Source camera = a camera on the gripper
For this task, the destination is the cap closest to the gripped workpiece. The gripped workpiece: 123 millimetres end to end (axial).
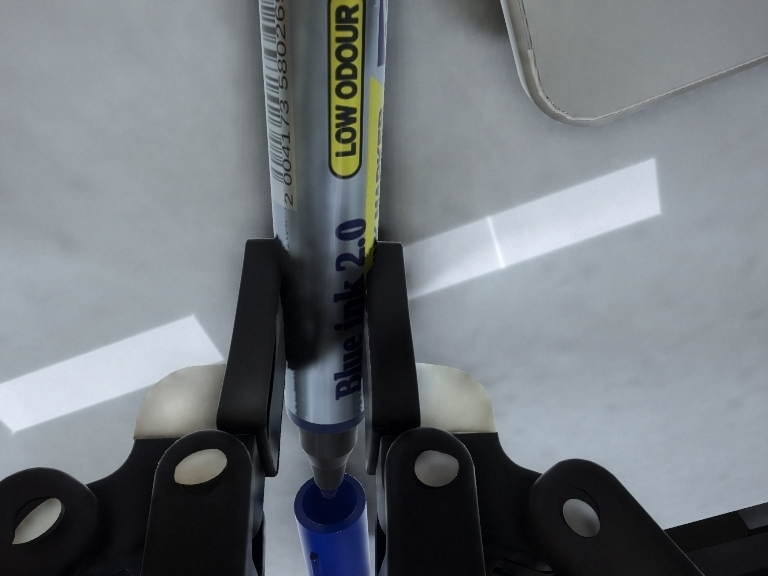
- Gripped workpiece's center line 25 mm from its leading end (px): [328, 423]
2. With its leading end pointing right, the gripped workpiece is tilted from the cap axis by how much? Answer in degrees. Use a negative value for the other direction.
-5
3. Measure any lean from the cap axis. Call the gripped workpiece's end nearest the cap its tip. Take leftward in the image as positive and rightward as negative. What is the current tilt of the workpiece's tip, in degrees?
5°
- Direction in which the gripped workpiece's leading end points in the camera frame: [-0.05, 0.85, 0.53]
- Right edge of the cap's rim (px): [357, 494]
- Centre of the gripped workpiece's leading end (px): [329, 497]
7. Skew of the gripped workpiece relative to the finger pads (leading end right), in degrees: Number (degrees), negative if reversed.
+1
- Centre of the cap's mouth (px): [329, 500]
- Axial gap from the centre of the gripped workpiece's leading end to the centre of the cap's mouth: 1 mm
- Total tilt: 5°
